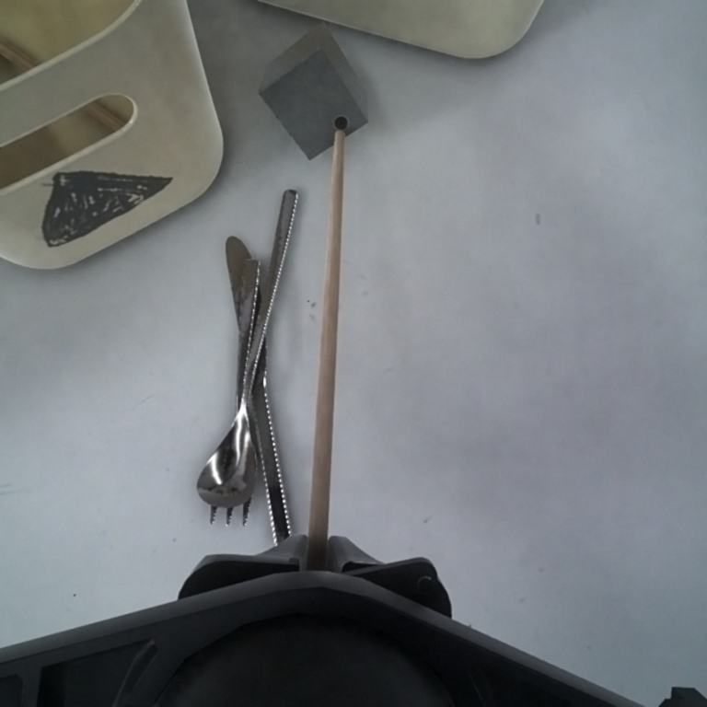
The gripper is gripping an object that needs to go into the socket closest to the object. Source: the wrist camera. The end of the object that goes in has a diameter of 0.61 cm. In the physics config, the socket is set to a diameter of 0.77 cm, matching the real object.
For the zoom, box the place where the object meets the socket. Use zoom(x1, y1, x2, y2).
zoom(270, 100, 370, 200)
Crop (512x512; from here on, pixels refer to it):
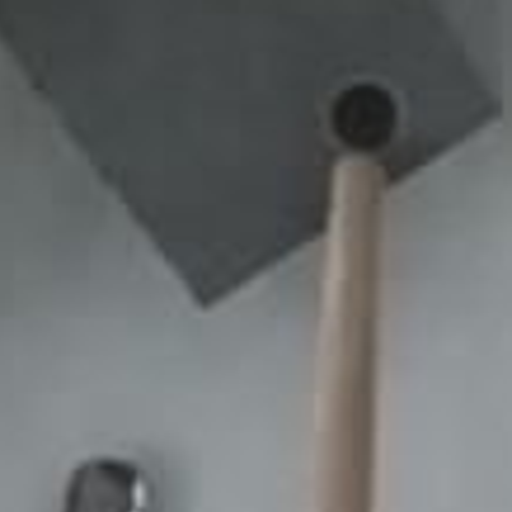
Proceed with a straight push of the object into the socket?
No. Swing the object's back end 13° towards the camera, pivoting on its leading end. Shift the object 4.0 mm towards the camera. Then push it straight in.
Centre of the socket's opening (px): (364, 118)
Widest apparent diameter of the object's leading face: 51 px
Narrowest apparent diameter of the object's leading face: 43 px
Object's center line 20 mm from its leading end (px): (352, 299)
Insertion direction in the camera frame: [0.00, -0.75, 0.66]
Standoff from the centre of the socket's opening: 3.7 mm
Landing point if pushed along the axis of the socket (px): (360, 154)
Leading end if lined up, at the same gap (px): (364, 133)
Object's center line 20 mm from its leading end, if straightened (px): (356, 260)
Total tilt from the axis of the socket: 13°
